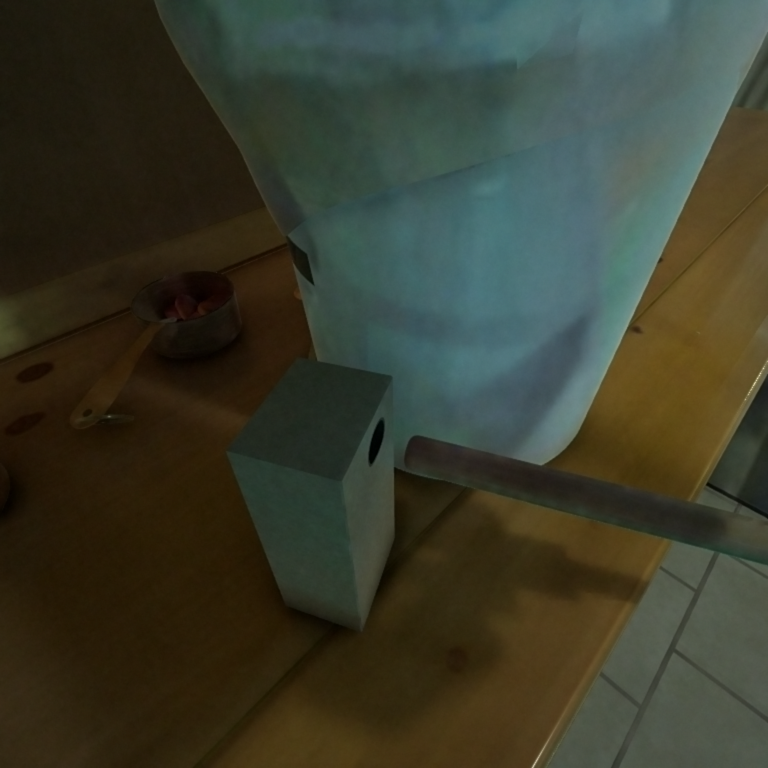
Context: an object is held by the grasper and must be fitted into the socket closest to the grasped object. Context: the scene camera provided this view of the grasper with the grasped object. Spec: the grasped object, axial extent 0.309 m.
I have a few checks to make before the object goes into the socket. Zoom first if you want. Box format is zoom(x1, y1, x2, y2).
zoom(330, 340, 520, 530)
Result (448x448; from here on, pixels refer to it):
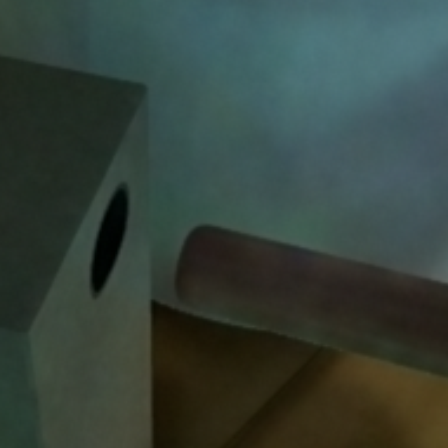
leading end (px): (178, 261)
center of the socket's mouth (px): (110, 240)
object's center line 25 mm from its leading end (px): (365, 306)
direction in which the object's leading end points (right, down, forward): [-0.96, -0.21, 0.16]
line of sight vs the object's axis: 86°
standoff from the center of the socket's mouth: 9.8 mm
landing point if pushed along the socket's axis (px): (109, 244)
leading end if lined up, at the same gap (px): (179, 256)
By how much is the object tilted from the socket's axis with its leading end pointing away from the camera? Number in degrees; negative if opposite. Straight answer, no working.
-6
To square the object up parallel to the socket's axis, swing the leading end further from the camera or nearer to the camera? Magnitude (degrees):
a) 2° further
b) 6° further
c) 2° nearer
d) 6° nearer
b
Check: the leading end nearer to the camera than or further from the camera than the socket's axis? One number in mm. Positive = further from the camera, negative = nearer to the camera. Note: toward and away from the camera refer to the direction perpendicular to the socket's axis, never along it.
-0.1
